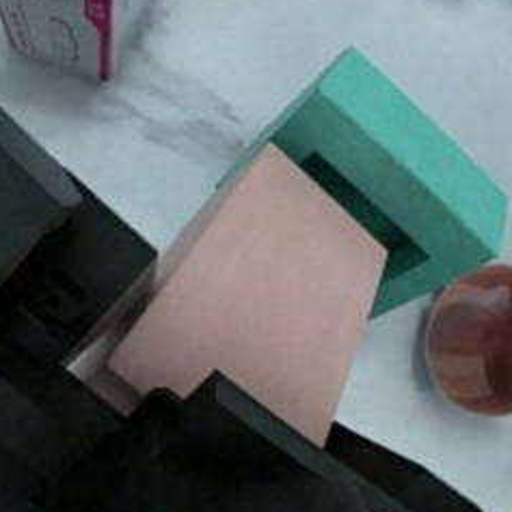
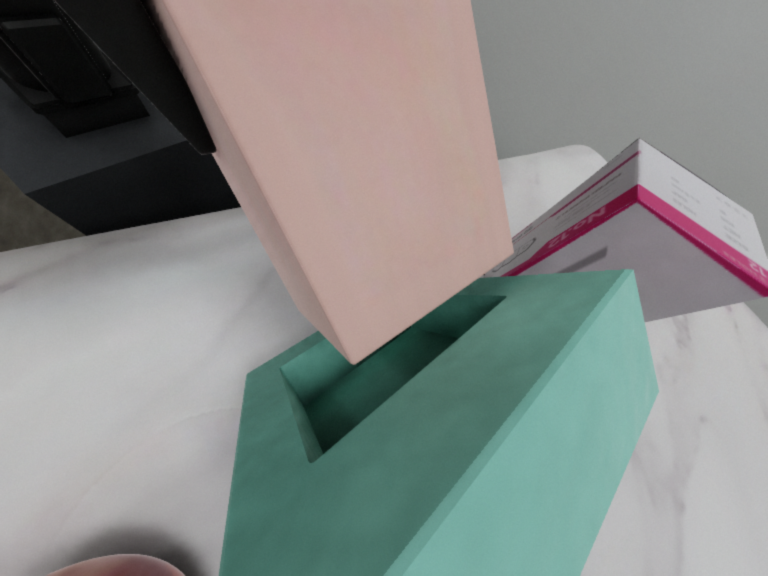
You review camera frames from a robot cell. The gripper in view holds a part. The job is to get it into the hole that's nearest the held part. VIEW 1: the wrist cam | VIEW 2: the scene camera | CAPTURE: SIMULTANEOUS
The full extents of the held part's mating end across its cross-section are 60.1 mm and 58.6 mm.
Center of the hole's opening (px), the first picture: [328, 239]
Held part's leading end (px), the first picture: [283, 236]
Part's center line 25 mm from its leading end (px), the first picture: [259, 278]
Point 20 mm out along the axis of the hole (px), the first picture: [309, 274]
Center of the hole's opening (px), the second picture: [374, 337]
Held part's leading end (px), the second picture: [390, 286]
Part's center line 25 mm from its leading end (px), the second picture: [365, 220]
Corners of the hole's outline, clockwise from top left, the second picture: [279, 367], [396, 293], [508, 295], [308, 469]
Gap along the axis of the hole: 11.2 mm
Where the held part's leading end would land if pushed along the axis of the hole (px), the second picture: [403, 313]
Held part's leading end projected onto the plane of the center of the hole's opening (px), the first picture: [294, 217]
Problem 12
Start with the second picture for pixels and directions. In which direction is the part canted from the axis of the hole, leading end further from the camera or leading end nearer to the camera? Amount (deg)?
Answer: 7° further
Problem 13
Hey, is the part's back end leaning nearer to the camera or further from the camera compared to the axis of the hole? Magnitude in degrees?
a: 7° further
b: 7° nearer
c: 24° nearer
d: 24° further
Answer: b
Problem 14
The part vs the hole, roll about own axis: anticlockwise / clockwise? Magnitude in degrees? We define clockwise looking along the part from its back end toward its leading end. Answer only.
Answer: 2° clockwise
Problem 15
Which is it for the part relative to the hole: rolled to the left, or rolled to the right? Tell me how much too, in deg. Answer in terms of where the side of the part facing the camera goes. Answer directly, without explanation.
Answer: 2° left
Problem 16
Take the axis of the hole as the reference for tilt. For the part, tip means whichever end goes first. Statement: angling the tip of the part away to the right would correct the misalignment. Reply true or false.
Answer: true
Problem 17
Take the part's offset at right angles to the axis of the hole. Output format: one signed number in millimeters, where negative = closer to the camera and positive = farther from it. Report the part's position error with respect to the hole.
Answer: 9.4
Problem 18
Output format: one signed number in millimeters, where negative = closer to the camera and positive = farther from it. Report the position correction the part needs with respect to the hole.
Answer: -9.4
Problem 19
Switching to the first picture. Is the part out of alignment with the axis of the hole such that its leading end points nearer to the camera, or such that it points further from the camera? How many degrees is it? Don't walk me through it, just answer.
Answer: 8° further
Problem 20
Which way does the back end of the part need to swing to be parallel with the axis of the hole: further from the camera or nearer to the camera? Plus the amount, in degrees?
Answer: 8° further
